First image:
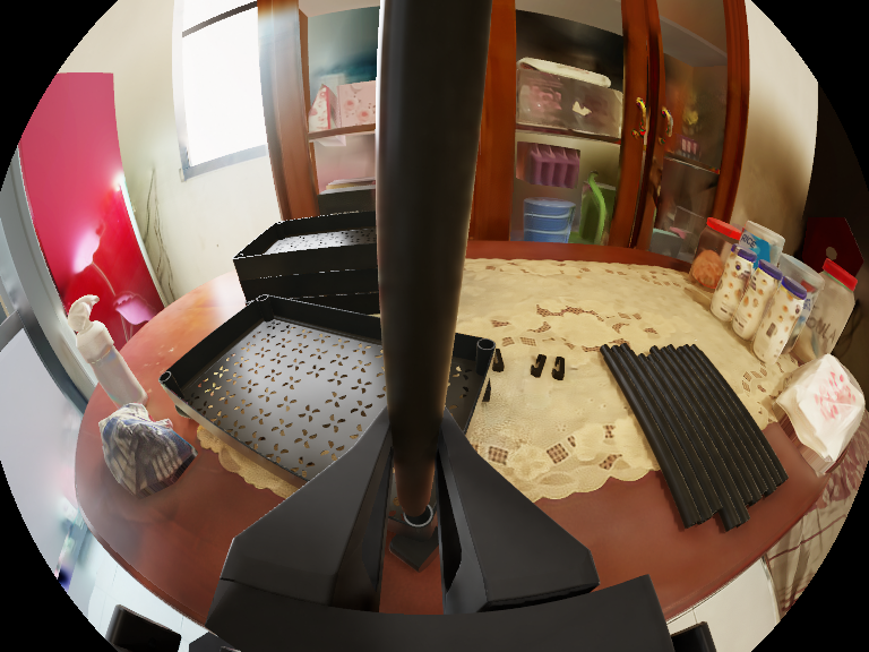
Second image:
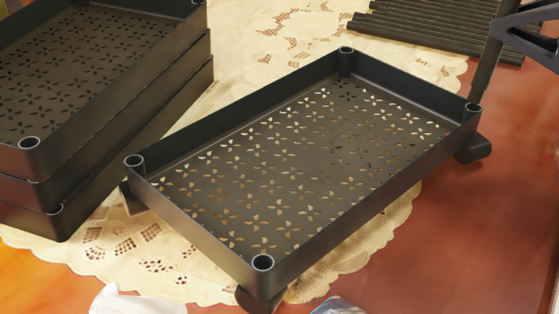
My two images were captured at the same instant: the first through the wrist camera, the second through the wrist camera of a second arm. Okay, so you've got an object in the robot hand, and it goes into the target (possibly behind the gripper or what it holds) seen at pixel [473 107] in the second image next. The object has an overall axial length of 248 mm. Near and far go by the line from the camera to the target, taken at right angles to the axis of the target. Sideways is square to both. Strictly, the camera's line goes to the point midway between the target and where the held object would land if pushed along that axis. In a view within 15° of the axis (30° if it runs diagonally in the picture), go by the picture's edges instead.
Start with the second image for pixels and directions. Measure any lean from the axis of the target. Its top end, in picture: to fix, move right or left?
left
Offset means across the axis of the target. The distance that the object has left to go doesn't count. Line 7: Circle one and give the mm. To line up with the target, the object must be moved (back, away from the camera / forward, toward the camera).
Back, away from the camera, 2 mm
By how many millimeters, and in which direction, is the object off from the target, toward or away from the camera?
2 mm toward the camera
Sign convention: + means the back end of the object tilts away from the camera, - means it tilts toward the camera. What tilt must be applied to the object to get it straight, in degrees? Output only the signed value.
-4
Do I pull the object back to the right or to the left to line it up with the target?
right
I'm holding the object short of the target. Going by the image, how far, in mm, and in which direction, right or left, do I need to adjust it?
2 mm, right
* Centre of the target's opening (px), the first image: x=418, y=513
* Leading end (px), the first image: x=413, y=505
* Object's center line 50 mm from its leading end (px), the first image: x=414, y=473
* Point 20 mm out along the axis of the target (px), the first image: x=416, y=500
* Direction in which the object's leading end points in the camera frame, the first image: [-0.06, 0.76, 0.64]
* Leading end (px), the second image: x=473, y=101
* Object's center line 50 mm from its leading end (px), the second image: x=490, y=56
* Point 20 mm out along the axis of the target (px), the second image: x=477, y=90
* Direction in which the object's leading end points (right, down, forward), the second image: [-0.12, 0.79, 0.60]
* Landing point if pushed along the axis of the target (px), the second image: x=471, y=107
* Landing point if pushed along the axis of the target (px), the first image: x=414, y=511
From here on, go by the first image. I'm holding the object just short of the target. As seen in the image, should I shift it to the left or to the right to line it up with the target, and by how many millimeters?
To the right, 2 mm
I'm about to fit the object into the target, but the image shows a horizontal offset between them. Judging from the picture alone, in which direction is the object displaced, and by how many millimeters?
Left, 2 mm.
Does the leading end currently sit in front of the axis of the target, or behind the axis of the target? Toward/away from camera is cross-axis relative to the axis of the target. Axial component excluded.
Behind
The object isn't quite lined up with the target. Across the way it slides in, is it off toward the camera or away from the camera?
away
